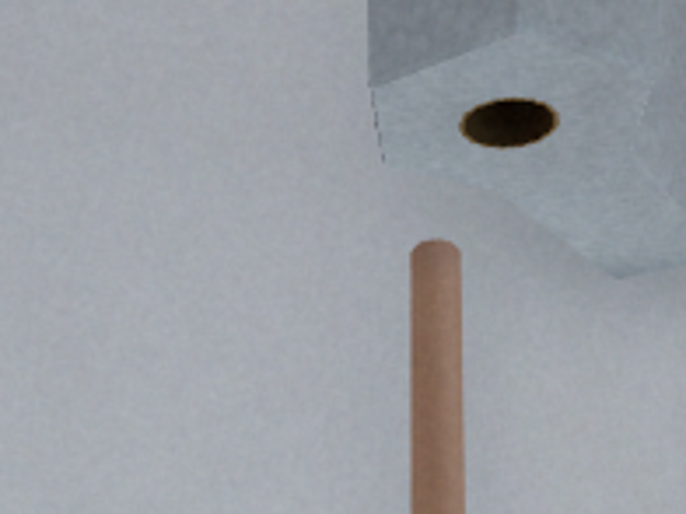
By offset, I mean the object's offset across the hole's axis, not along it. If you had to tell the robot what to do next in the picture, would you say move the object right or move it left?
I'd say move it right.

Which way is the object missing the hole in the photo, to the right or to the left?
It's missing it to the left.

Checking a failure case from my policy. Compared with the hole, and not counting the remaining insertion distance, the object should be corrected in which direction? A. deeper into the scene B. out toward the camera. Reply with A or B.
A

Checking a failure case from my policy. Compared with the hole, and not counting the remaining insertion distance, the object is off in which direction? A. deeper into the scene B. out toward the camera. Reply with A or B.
B

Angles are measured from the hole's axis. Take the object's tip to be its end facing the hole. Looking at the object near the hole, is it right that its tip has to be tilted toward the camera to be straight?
No

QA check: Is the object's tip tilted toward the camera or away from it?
The tip is tilted 6° toward the camera.

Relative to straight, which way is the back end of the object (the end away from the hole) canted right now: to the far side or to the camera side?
Far side
